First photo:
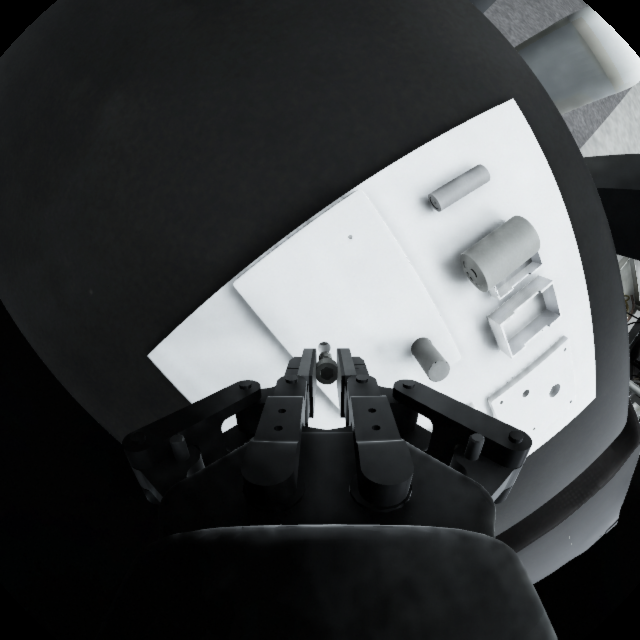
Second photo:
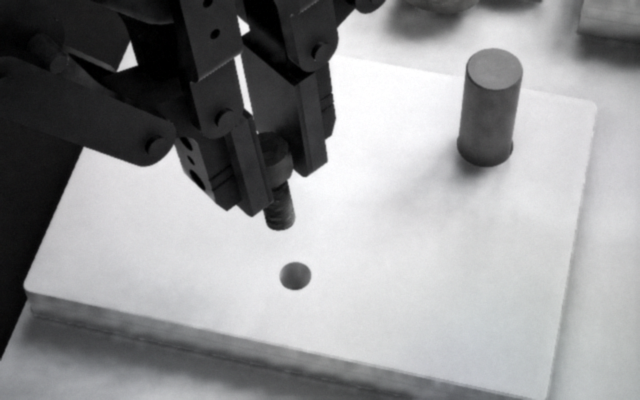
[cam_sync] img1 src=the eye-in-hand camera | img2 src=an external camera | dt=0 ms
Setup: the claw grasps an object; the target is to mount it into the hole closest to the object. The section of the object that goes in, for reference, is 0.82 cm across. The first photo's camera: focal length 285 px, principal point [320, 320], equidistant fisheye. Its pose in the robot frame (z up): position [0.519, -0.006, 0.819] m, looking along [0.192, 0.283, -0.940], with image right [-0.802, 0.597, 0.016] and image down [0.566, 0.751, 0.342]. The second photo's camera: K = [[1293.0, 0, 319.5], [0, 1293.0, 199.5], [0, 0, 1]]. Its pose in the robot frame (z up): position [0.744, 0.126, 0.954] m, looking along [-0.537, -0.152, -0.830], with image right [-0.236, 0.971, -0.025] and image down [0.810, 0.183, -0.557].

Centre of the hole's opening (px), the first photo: [324, 347]
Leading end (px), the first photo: [325, 357]
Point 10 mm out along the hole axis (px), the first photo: [324, 354]
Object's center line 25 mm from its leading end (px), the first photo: [326, 371]
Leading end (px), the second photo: [281, 220]
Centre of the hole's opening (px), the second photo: [295, 275]
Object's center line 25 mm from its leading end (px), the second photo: [266, 158]
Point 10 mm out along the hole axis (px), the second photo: [293, 257]
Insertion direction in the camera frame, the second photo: [0.02, 0.56, 0.83]
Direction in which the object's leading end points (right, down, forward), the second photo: [0.13, 0.65, 0.75]
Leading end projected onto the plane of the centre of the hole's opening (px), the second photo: [285, 264]
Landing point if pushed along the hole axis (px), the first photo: [324, 342]
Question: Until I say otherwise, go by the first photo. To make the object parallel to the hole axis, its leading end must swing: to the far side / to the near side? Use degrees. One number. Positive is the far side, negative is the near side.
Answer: -9.4
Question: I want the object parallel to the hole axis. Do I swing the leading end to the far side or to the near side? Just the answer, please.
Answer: Near side
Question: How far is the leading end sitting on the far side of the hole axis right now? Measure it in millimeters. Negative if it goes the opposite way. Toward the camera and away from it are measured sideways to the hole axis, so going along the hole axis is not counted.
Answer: -5
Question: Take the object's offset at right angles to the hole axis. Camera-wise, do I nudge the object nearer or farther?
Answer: farther
